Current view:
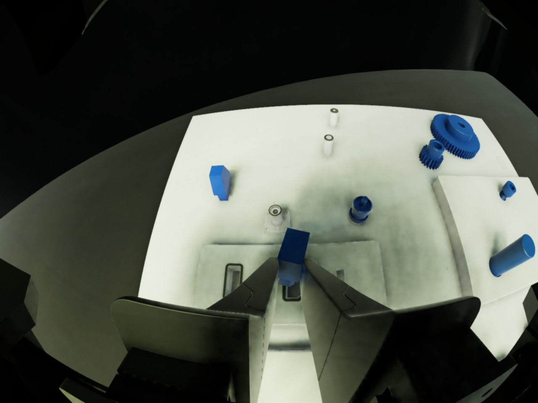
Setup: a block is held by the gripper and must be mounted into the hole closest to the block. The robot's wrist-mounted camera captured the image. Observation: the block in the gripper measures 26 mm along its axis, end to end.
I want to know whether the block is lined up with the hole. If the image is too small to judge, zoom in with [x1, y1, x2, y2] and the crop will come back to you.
[230, 230, 330, 330]
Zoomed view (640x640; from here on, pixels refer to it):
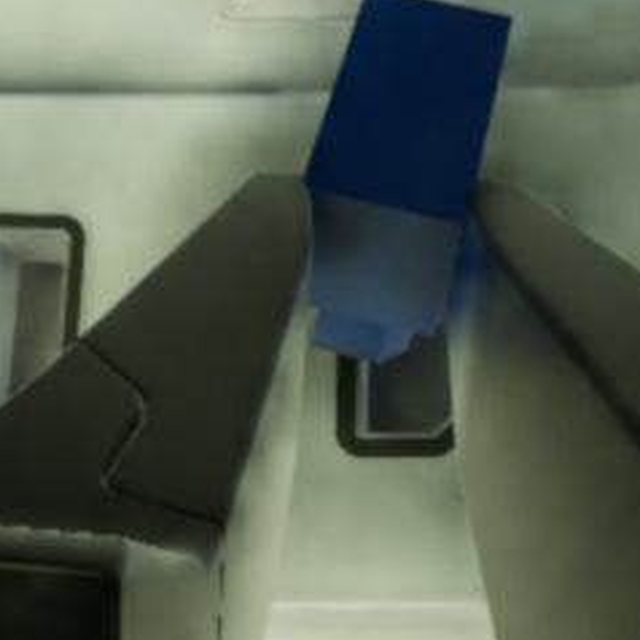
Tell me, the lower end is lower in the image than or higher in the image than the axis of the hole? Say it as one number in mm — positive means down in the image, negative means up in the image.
-3.9
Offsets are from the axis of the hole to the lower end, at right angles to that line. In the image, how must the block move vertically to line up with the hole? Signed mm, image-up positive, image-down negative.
-3.9 mm
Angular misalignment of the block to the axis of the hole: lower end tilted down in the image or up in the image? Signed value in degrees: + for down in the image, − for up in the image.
17.8
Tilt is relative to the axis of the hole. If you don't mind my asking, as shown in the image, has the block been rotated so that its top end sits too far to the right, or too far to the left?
Its top end sits 8.2° too far to the right.
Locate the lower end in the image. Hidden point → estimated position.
[379, 281]
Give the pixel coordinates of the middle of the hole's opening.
[418, 332]
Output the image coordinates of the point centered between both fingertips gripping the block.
[359, 240]
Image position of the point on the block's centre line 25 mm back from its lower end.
[411, 107]
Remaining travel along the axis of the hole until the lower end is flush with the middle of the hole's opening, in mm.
Unclear from nearly end-on: about 0 to 7 mm. A side view would help.
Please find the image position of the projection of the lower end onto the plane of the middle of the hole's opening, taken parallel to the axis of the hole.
[380, 293]
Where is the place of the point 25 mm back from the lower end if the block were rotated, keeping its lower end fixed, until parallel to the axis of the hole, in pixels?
[367, 198]
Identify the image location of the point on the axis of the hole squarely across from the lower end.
[417, 321]
